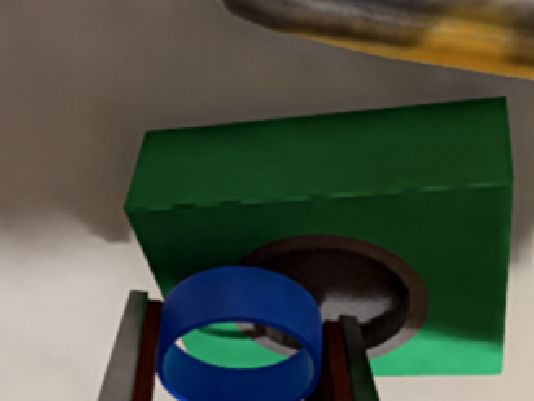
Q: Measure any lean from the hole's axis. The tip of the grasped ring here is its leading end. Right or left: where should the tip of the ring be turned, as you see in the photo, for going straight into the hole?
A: right
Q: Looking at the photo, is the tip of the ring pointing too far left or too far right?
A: It's pointing too far left.
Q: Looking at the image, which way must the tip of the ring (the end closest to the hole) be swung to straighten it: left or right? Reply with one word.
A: right
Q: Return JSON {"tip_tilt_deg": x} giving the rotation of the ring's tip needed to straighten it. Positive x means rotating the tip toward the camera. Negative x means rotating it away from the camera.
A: {"tip_tilt_deg": 4}
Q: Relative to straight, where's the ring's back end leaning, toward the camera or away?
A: It's leaning toward the camera.
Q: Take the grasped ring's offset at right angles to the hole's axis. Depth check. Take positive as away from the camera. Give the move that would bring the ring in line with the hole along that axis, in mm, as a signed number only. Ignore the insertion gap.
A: +1.2
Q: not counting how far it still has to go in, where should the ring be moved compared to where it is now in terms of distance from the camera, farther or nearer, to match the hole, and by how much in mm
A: farther, 1.2 mm
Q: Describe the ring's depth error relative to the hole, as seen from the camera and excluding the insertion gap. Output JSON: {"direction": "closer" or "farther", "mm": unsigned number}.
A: {"direction": "closer", "mm": 1.2}
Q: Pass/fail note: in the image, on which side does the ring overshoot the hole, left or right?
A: Left
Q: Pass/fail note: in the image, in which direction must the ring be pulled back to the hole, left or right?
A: Right
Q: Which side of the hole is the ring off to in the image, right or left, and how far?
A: Left, 16.6 mm
